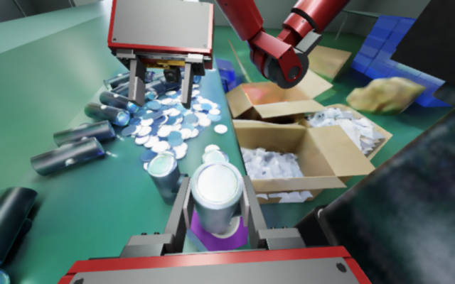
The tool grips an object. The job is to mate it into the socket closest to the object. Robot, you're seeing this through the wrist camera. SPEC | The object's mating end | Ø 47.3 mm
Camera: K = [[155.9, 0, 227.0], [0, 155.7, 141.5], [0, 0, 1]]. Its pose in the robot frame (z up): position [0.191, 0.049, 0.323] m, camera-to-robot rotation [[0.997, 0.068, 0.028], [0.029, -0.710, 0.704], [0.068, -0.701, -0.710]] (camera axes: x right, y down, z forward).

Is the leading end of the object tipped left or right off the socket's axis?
right
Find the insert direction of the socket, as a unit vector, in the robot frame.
[-0.26, 0.15, -0.95]
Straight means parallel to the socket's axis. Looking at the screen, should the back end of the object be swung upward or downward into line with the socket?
downward
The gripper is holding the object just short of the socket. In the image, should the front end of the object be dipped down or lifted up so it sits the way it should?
up
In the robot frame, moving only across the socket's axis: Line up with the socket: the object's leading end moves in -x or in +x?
+x
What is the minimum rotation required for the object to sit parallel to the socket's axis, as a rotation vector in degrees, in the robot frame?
[4, 14, 1]
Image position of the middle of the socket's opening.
(222,216)
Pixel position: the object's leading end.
(215,215)
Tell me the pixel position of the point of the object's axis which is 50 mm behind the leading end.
(216,203)
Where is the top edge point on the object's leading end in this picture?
(216,198)
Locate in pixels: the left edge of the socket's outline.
(206,215)
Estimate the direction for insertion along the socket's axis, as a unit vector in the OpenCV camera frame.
[-0.32, 0.54, 0.78]
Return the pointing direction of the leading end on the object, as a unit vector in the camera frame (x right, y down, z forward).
[-0.08, 0.63, 0.77]
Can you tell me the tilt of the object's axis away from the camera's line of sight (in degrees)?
14 degrees
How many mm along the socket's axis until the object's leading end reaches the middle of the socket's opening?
Unclear from this far: about 6 to 33 mm. A closer look would help.
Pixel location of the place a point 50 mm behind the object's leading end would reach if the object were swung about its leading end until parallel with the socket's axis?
(226,207)
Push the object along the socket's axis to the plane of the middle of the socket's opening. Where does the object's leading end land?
(213,216)
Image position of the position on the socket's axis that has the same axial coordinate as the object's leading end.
(224,215)
